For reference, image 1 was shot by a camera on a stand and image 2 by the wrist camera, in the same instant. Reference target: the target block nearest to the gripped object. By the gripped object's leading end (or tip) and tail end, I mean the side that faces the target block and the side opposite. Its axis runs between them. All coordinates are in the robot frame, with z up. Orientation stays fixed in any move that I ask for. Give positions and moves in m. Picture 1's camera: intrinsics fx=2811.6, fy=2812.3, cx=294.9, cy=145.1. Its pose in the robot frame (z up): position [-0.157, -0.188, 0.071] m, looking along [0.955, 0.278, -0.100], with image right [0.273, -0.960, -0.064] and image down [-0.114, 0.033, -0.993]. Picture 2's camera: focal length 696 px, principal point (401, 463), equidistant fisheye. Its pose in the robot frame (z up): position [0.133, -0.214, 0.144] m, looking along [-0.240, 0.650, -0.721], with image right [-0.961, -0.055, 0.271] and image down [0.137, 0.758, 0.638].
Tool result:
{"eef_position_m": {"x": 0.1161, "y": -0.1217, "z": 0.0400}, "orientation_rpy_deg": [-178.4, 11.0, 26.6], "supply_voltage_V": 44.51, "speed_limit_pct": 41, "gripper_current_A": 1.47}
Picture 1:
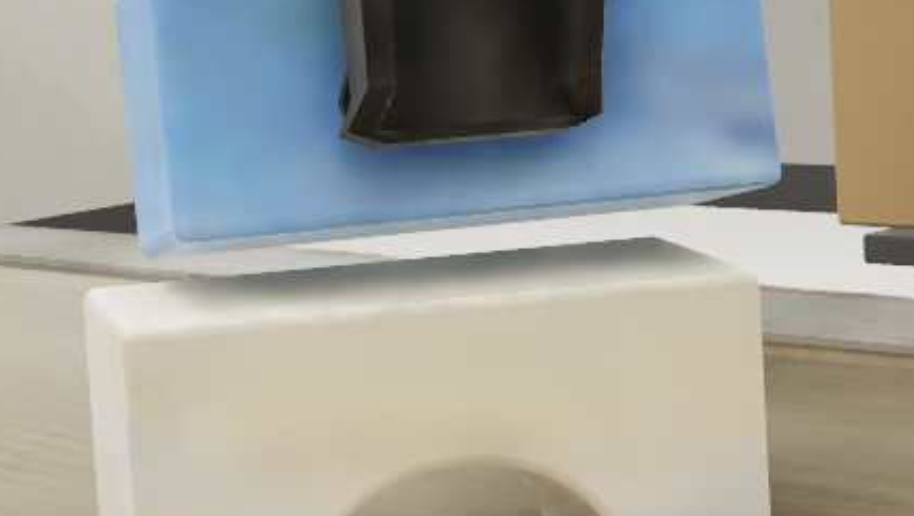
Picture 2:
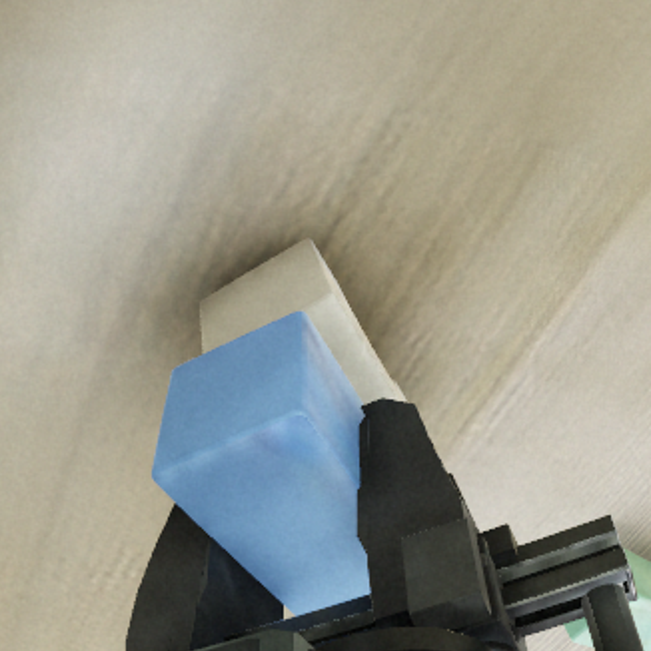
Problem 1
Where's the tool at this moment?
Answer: {"x": 0.1161, "y": -0.1217, "z": 0.0400}

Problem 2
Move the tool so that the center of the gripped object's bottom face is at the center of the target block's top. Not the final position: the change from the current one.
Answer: {"x": -0.0071, "y": 0.0029, "z": -0.0044}

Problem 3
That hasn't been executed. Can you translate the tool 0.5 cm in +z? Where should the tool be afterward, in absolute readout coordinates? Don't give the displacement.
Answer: {"x": 0.1161, "y": -0.1217, "z": 0.0450}

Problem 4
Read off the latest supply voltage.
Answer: 44.51 V
